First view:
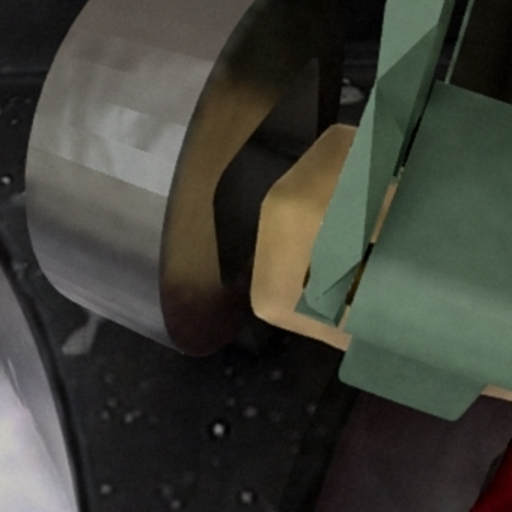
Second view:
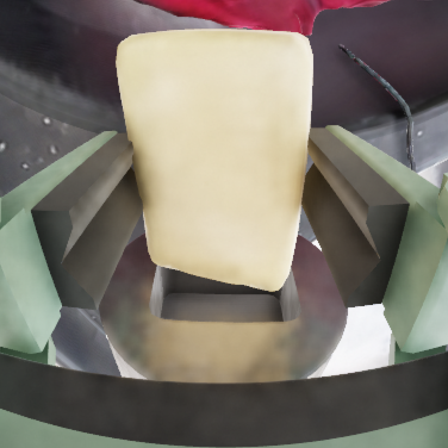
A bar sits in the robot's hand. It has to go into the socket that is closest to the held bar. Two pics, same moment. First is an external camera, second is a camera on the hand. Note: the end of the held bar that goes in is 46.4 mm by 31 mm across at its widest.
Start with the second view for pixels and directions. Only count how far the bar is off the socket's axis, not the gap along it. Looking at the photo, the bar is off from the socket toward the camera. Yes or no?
No

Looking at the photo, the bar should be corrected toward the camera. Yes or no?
Yes

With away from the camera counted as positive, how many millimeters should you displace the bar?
-9.9 mm

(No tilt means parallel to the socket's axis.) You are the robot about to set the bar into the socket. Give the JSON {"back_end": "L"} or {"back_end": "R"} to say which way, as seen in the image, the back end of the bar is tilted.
{"back_end": "L"}

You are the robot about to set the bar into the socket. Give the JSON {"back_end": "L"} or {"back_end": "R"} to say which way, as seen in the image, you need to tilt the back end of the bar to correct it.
{"back_end": "R"}

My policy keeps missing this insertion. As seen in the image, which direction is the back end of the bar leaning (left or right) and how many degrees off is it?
Left, 3 degrees

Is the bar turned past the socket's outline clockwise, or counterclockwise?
clockwise
